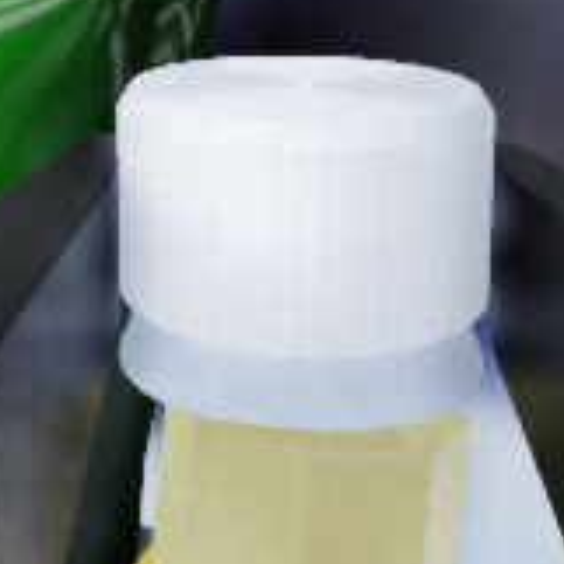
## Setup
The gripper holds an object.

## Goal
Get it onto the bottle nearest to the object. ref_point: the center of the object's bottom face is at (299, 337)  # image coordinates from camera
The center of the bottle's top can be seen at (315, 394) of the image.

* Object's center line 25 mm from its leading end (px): (302, 96)
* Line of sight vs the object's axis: 65.8°
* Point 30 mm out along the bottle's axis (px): (344, 109)
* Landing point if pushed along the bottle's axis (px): (293, 401)
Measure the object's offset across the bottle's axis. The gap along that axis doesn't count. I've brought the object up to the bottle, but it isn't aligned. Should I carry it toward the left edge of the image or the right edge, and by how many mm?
The right edge, 2.3 mm
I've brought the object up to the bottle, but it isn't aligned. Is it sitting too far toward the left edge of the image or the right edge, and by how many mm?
The left edge, 2.3 mm
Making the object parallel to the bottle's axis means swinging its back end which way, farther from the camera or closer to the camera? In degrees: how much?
Farther, 6.6°
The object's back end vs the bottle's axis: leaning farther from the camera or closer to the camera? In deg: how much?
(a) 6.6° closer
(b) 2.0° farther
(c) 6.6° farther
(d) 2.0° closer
a
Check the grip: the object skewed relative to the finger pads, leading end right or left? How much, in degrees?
Right, 0.7°
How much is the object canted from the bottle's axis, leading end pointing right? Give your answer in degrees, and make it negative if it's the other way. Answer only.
4.5
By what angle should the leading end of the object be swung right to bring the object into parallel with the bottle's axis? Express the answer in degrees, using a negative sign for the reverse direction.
-4.5
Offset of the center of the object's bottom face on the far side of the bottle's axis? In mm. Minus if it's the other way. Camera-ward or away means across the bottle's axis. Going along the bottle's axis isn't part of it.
-2.7
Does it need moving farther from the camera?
Yes.
